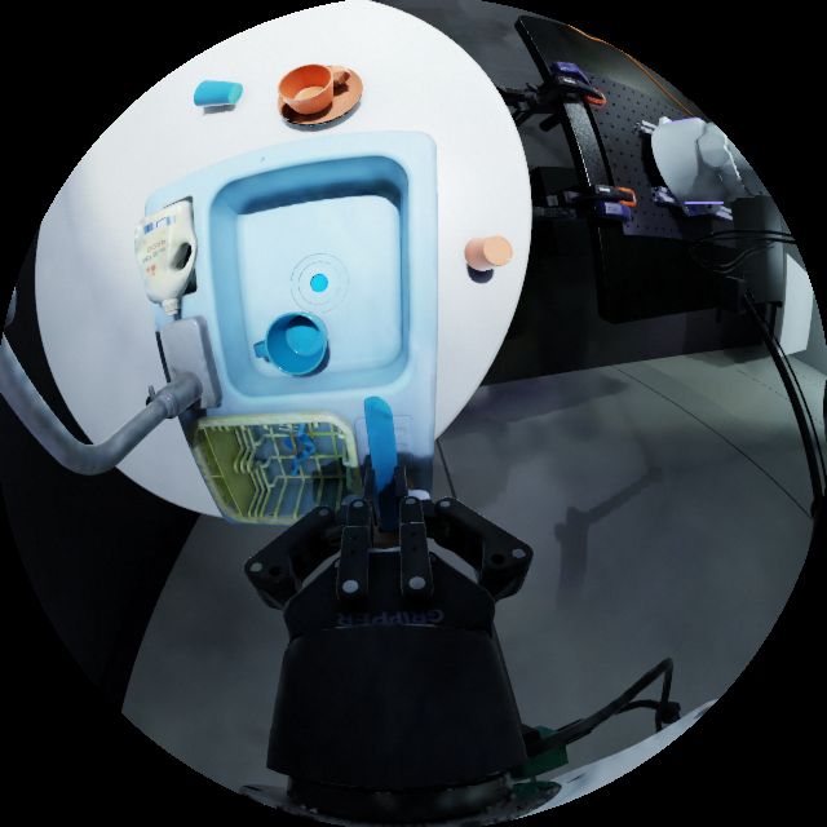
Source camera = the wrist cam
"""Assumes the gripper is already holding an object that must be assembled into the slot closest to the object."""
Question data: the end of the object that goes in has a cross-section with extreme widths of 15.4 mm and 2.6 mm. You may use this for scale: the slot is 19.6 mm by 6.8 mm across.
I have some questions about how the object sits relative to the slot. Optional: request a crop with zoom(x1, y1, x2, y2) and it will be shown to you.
zoom(330, 460, 460, 590)
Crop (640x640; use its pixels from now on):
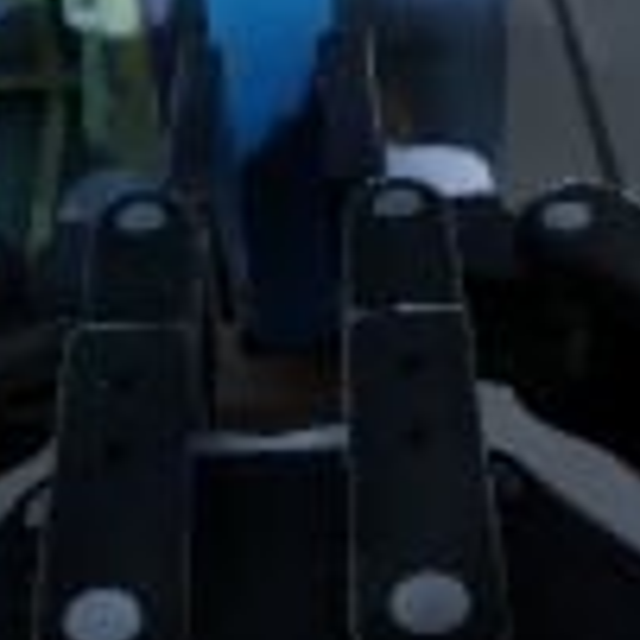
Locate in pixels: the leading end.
(302, 344)
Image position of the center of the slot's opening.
(301, 337)
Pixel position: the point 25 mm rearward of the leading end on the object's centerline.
(285, 217)
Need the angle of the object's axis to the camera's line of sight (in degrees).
50
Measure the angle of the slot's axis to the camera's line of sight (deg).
40
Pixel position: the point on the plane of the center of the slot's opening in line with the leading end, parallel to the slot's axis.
(304, 356)
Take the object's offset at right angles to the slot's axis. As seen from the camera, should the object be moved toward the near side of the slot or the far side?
far
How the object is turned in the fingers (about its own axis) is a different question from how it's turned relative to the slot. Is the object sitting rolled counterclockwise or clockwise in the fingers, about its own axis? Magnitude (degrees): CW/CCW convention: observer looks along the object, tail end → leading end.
19° counterclockwise
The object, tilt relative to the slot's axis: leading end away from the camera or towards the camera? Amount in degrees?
9° towards
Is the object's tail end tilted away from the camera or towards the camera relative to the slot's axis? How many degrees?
9° away
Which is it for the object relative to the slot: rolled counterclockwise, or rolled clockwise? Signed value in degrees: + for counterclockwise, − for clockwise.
19
